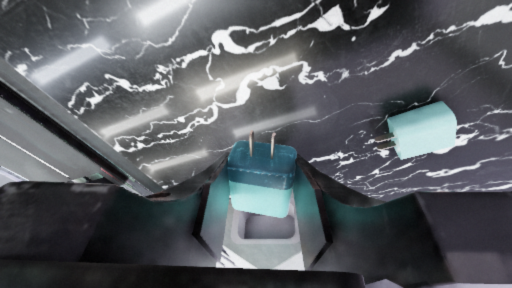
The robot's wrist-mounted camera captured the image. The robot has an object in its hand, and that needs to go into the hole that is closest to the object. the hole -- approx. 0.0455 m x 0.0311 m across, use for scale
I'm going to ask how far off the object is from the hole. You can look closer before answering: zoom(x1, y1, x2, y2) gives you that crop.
zoom(200, 108, 380, 288)
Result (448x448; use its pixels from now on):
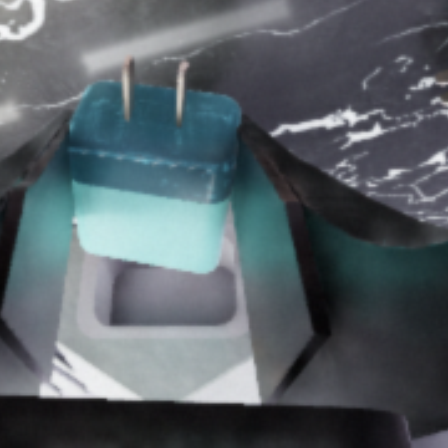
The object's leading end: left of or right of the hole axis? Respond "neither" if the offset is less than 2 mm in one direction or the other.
neither
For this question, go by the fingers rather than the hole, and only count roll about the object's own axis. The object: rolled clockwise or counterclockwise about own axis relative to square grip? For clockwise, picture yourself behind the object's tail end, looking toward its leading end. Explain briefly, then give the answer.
Across its leading end, its midline runs from [90, 220] to [219, 242]
Square in the fingers, that would run from [88, 229] to [219, 232]
So it's rolled about 10° clockwise
Answer: clockwise
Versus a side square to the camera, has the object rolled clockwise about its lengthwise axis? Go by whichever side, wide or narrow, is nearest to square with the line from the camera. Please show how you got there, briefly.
Across its leading end, its midline runs from [90, 220] to [219, 242]
Square to the camera, that would run from [88, 229] to [219, 232]
So it's rolled about 11° clockwise
Answer: yes
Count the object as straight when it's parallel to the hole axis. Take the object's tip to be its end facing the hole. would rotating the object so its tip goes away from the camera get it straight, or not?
yes
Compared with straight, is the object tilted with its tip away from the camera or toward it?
It's tilted with its tip toward the camera.
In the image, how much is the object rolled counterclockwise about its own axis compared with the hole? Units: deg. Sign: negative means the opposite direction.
-9
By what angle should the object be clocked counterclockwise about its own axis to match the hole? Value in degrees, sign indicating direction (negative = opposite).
9
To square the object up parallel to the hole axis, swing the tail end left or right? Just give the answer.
left
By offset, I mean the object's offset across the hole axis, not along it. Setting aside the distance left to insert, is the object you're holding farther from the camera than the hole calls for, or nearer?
Farther
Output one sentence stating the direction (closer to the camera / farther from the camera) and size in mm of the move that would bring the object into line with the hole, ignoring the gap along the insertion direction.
Move it 2.2 mm closer to the camera.
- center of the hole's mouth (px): [164, 277]
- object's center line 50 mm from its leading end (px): [154, 101]
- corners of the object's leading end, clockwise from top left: [101, 189], [223, 209], [215, 279], [78, 254]
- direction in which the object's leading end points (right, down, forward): [0.01, 0.78, 0.62]
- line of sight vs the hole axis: 27°
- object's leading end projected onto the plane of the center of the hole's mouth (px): [164, 271]
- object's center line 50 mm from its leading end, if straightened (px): [122, 120]
